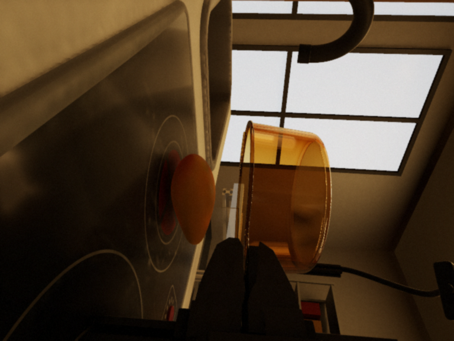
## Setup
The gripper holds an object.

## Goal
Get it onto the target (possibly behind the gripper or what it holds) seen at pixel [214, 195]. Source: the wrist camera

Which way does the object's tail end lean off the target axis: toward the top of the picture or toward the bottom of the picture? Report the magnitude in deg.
Down, 1°
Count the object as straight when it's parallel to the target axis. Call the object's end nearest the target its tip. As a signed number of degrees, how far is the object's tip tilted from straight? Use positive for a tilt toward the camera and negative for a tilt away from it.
+6°
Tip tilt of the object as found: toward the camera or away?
As found, the tip is tilted 6° toward the camera.
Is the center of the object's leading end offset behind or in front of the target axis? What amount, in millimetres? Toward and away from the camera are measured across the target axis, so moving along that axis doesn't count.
Hard to tell from this view: somewhere between 12.0 mm in front and 8.0 mm behind. I'd look again from closer, or from another side.
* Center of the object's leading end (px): [241, 196]
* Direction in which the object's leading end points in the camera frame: [-1.00, -0.09, -0.01]
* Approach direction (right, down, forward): [-0.99, -0.06, 0.09]
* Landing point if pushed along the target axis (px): [213, 194]
